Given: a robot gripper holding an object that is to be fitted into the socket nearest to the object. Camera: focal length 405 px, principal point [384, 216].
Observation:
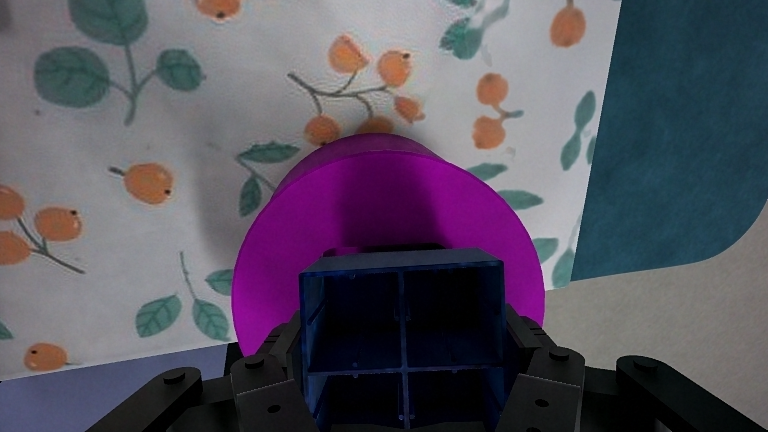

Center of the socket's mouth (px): [386, 309]
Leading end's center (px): [401, 317]
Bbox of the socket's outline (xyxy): [315, 241, 455, 373]
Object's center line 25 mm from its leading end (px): [402, 336]
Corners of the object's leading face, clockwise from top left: [331, 254], [465, 248], [471, 381], [338, 386]
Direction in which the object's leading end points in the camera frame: [0.03, -0.03, 1.00]
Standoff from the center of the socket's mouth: 8.2 mm
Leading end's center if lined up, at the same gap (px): [386, 317]
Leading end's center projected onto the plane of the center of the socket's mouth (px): [401, 310]
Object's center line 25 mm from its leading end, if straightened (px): [403, 345]
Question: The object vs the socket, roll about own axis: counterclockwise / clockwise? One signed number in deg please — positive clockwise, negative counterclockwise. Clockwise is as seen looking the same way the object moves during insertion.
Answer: 1
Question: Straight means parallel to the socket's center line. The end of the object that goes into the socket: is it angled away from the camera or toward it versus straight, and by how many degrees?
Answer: Away from the camera, 8°
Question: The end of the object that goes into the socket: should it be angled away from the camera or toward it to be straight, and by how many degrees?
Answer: Toward the camera, 8°
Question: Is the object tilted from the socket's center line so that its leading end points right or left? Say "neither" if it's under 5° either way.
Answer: neither
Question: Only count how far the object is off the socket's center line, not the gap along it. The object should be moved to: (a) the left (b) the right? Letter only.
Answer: a
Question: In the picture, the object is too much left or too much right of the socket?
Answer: Too much right
